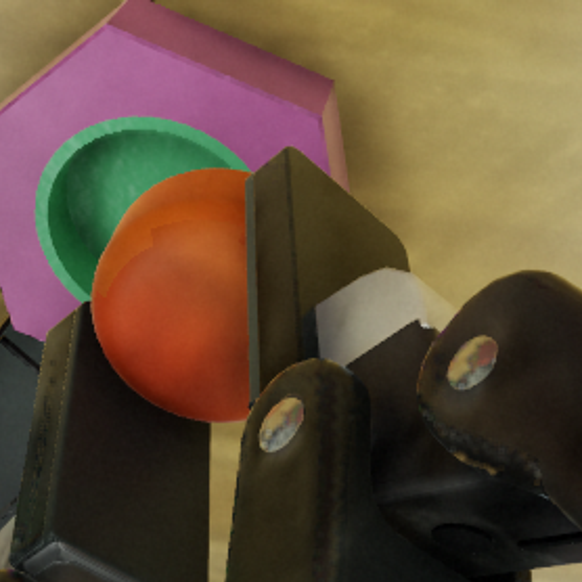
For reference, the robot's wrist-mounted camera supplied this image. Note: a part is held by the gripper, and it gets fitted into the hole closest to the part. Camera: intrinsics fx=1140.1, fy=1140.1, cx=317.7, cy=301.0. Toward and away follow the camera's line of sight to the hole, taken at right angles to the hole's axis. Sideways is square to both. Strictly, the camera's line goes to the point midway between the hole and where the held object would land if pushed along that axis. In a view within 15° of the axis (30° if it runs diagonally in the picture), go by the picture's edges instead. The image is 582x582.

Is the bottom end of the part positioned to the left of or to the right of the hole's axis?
right

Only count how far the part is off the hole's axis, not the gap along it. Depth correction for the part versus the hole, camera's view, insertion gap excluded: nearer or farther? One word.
farther

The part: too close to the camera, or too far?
Too close

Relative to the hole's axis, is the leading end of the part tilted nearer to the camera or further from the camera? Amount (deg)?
further, 2°

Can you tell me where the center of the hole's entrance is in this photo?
[155, 232]

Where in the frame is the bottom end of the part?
[227, 274]

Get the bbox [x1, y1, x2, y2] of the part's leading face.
[111, 165, 345, 373]

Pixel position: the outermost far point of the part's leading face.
[183, 362]

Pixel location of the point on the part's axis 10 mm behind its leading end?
[214, 315]

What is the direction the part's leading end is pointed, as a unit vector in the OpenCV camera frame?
[0.09, -0.50, 0.86]

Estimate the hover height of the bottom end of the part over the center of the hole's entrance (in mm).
34.8 mm

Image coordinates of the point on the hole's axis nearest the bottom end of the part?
[89, 354]

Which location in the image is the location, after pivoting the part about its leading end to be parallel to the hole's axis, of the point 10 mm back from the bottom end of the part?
[210, 317]

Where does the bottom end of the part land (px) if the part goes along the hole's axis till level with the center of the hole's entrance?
[273, 160]
